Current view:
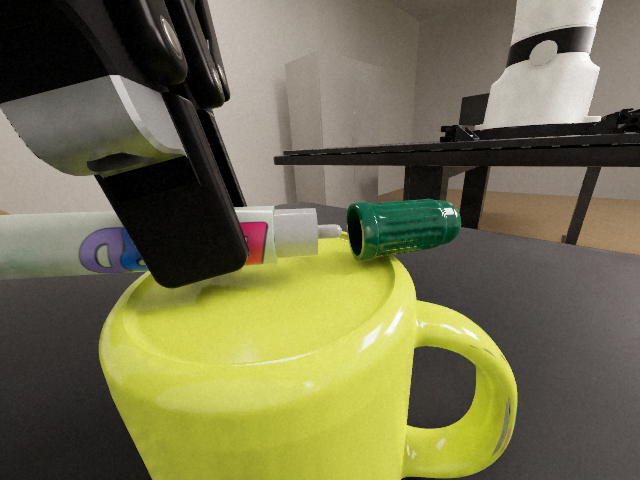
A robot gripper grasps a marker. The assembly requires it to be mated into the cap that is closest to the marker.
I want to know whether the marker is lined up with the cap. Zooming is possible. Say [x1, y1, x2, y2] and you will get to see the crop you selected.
[190, 140, 390, 340]
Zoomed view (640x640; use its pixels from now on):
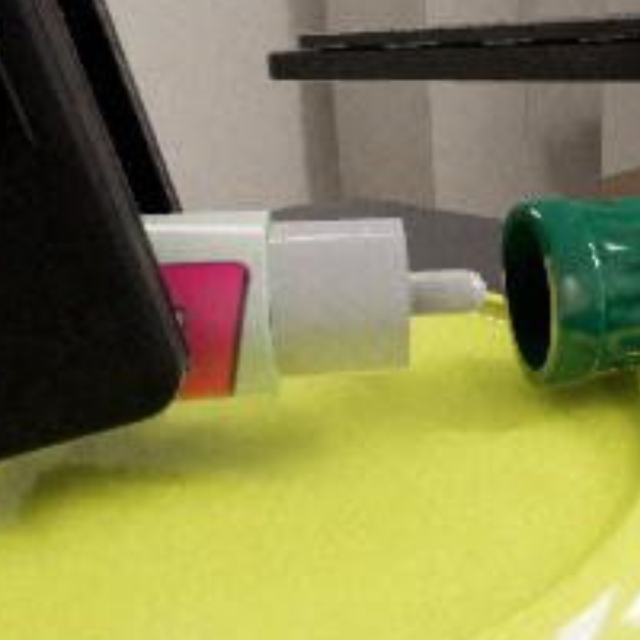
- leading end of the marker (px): (486, 291)
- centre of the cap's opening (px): (526, 295)
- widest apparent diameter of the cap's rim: 151 px
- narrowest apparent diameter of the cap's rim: 43 px
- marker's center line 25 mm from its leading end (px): (201, 304)
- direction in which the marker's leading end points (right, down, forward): [0.99, -0.05, 0.10]
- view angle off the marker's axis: 79°
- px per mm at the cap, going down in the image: 10.2
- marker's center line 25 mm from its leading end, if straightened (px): (201, 323)
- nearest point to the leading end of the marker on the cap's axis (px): (472, 301)
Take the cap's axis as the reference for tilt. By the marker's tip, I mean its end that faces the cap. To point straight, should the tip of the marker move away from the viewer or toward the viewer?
away
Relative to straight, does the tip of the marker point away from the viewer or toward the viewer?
toward
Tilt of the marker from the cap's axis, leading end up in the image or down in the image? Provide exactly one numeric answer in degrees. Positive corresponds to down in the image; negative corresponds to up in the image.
4
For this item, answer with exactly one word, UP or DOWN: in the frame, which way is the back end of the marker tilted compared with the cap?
UP
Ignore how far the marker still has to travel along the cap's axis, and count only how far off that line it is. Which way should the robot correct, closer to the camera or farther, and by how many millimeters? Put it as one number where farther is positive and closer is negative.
+6 mm
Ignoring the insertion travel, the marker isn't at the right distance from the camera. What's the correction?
Move it farther from the camera.
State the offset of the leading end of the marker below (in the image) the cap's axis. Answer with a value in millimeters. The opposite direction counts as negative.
-1
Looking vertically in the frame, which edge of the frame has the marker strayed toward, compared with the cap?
The top edge
